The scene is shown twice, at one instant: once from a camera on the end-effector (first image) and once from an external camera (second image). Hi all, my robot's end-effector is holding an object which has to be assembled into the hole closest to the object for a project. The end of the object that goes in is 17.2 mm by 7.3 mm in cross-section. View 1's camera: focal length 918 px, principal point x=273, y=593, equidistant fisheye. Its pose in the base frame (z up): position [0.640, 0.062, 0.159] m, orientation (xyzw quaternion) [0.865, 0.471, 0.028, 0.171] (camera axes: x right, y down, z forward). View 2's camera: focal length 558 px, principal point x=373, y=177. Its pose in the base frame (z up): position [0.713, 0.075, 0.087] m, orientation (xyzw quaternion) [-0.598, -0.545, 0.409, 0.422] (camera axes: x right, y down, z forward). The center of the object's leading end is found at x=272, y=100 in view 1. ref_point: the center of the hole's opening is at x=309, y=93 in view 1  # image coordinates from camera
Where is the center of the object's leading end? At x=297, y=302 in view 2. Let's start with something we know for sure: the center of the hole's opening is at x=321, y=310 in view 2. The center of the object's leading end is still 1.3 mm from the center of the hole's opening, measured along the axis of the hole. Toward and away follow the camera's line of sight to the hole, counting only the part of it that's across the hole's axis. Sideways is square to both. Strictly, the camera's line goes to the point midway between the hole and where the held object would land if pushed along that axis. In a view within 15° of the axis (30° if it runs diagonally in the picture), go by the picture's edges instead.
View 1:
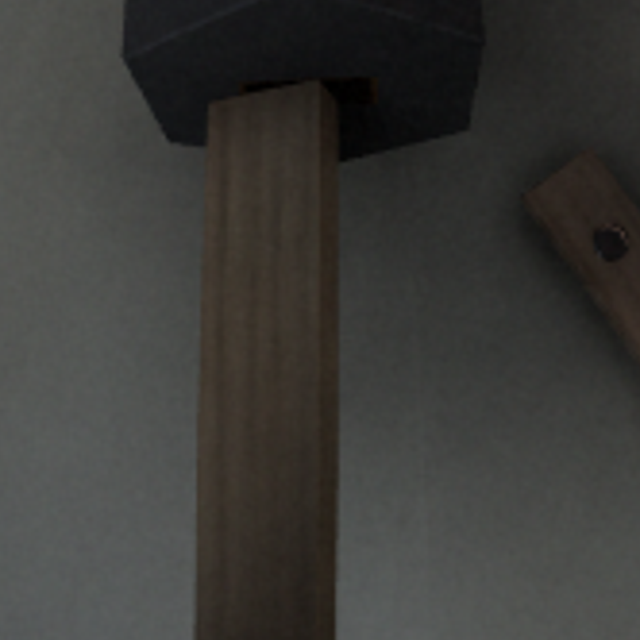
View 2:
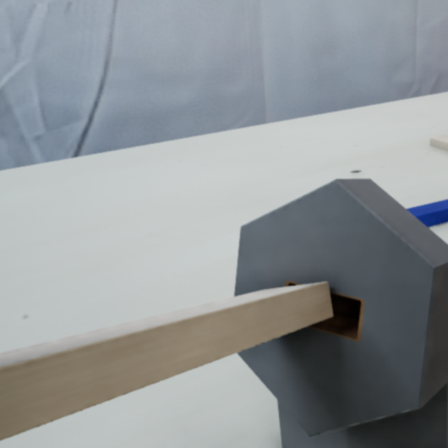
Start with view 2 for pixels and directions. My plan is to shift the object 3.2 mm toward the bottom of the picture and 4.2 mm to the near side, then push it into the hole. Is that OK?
No. Turn the object 18° clockwise, as seen from its tail end. Then make that move, and guide it straight in.
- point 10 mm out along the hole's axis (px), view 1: x=310, y=153
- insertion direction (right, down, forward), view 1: [0.00, -1.00, -0.04]
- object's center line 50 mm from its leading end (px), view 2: x=76, y=368
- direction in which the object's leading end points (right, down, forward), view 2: [0.46, 0.03, 0.89]
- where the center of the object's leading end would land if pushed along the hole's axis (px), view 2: x=301, y=301
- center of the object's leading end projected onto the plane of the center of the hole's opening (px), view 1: x=272, y=93
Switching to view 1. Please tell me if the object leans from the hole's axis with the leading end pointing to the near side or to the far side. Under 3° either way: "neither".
neither
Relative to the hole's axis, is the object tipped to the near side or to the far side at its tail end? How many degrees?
near side, 1°
